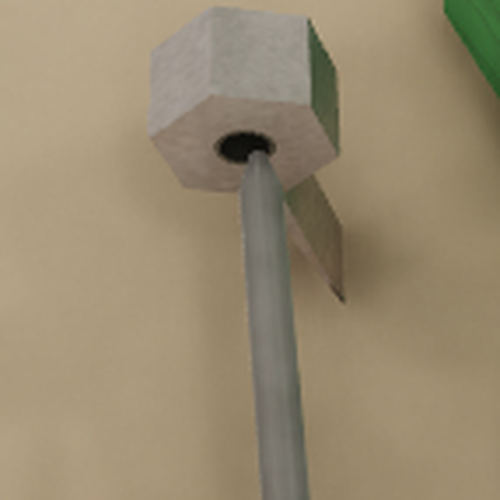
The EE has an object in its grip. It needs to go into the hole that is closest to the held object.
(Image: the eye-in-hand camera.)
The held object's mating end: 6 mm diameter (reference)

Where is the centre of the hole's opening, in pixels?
x=245, y=147

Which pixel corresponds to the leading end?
x=257, y=153

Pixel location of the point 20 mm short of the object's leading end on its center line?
x=267, y=279

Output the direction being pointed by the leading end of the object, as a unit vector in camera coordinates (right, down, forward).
[-0.09, -0.78, 0.62]

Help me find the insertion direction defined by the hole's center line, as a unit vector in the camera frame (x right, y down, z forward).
[-0.03, -0.78, 0.62]

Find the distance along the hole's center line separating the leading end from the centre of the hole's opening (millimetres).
3

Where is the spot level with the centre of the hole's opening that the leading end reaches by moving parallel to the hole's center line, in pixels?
x=257, y=138

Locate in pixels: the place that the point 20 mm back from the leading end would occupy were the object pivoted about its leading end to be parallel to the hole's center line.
x=259, y=280

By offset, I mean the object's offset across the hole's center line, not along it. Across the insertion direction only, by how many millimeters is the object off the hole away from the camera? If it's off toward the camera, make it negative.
-2 mm

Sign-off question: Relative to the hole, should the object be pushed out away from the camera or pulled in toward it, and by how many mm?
Out away from the camera, 2 mm

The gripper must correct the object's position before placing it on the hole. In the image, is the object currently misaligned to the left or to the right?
To the right

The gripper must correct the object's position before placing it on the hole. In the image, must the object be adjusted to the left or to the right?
To the left
